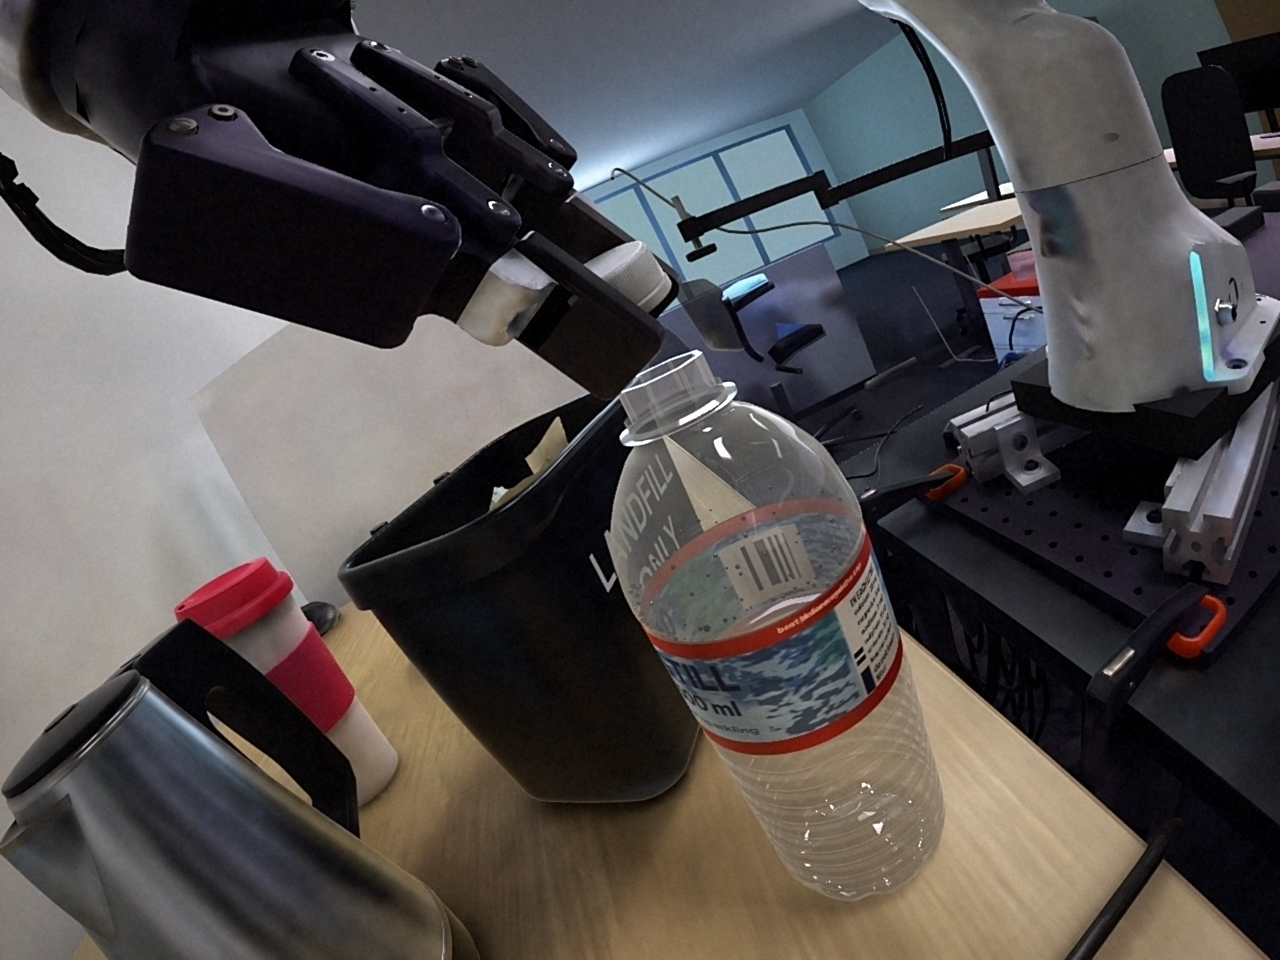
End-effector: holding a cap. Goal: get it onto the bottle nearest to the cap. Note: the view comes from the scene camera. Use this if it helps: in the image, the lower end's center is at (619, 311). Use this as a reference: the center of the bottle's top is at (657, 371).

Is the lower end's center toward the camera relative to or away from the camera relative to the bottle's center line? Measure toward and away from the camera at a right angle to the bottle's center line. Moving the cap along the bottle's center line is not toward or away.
away
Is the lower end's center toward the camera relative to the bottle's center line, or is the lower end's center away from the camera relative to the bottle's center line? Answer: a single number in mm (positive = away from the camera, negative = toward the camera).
4.8
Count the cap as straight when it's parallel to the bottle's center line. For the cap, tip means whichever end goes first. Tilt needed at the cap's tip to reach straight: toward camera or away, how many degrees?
Toward, 14.8°
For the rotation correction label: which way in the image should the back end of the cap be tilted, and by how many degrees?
Right, 4.7°
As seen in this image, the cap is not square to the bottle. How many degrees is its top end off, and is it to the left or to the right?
4.7 degrees, to the left
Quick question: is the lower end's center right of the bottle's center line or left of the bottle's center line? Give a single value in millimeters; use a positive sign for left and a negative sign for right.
2.0
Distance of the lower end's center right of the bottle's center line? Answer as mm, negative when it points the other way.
-2.0
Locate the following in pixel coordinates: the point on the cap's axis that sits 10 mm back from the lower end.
(598, 277)
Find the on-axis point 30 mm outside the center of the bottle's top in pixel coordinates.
(601, 257)
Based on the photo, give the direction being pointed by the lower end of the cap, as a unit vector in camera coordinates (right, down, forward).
[0.49, 0.72, 0.50]
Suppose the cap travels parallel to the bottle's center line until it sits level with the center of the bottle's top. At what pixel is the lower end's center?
(649, 372)
